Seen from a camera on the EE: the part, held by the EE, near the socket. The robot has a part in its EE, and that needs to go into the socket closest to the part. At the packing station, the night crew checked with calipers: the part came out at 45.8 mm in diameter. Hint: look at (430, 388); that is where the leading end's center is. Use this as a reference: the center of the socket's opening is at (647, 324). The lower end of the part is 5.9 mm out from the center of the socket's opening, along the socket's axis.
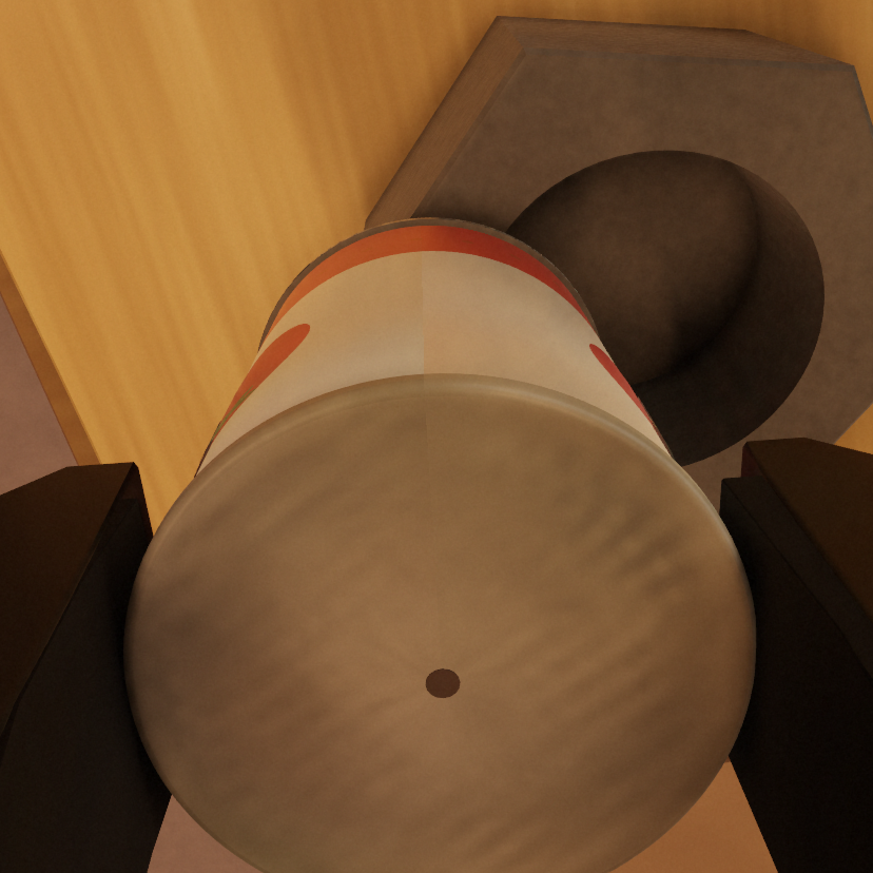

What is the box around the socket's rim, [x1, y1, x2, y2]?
[473, 150, 824, 473]
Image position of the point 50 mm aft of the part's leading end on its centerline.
(439, 612)
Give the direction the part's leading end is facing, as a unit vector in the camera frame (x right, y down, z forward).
[-0.02, -0.31, 0.95]
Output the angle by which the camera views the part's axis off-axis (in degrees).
21 degrees
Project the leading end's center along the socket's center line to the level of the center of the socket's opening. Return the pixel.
(430, 368)
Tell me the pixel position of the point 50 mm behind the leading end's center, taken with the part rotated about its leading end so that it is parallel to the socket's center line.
(437, 666)
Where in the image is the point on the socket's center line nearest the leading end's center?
(658, 342)
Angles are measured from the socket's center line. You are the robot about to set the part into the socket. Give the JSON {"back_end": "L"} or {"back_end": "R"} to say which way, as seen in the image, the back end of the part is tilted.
{"back_end": "R"}
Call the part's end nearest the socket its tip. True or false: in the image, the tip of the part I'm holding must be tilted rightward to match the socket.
True
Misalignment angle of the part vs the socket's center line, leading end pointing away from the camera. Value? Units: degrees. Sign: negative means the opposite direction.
+6
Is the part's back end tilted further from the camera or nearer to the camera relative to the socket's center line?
Nearer
